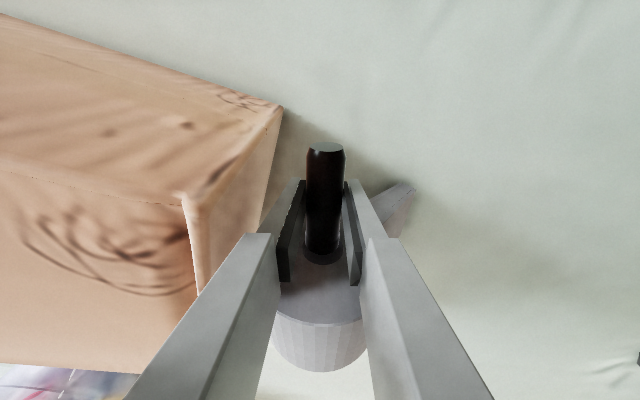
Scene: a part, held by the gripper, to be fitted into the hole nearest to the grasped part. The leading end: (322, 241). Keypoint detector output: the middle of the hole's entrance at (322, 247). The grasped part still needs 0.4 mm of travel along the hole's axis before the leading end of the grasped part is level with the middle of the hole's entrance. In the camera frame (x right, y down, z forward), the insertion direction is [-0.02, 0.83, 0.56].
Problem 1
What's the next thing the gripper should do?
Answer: Move the part 3 mm toward the viewer. Then slide it straight in.

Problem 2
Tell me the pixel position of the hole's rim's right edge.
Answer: (343, 248)

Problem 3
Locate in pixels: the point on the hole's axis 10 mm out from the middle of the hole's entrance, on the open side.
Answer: (323, 232)

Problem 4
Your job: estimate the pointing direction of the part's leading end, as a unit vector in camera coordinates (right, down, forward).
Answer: [-0.03, 0.84, 0.53]

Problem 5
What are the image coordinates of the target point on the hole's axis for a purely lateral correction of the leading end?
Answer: (322, 246)

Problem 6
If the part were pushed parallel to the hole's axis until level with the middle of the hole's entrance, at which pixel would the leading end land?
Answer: (322, 242)

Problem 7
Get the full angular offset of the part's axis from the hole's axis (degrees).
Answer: 2 deg
